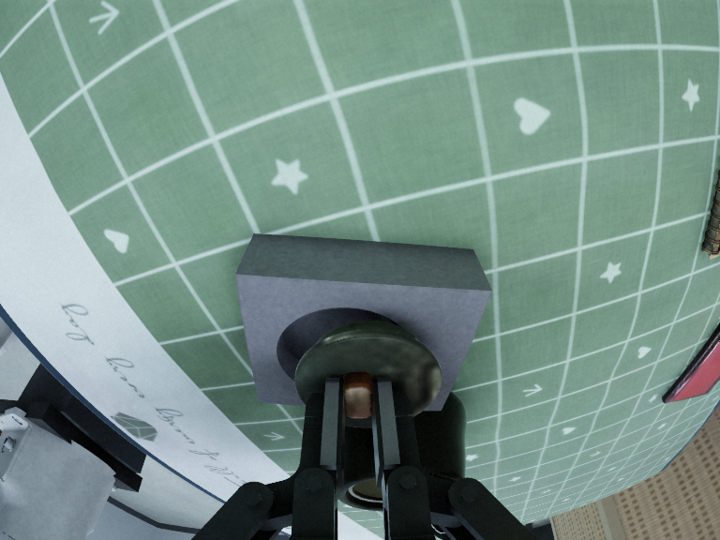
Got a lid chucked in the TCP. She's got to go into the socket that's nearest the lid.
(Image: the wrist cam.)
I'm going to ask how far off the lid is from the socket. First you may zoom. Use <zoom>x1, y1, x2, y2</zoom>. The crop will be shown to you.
<zoom>220, 240, 510, 530</zoom>
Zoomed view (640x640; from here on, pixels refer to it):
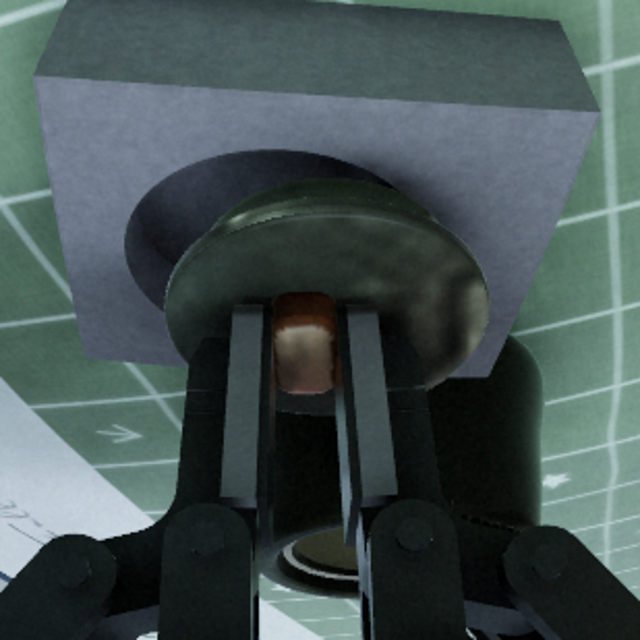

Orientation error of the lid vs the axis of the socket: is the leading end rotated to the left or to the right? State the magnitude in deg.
0°

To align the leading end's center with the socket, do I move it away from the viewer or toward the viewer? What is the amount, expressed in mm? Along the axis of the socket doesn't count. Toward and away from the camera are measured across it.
away, 1.3 mm

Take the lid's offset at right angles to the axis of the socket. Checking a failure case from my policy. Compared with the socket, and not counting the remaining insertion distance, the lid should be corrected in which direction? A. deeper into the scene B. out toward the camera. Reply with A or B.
A

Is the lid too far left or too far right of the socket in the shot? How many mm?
Right, 9.7 mm

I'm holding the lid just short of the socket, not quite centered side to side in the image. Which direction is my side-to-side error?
Rightward.

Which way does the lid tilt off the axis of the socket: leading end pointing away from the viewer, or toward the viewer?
away

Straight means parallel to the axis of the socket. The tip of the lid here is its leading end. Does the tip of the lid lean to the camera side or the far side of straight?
It leans to the far side, by 3°.
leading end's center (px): [326, 272]
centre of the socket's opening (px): [276, 262]
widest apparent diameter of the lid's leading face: 253 px
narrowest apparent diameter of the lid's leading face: 171 px
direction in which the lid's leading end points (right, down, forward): [0.00, -0.54, 0.84]
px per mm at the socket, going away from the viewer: 3.2
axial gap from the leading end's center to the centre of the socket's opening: 3.5 mm
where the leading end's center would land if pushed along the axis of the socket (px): [325, 258]
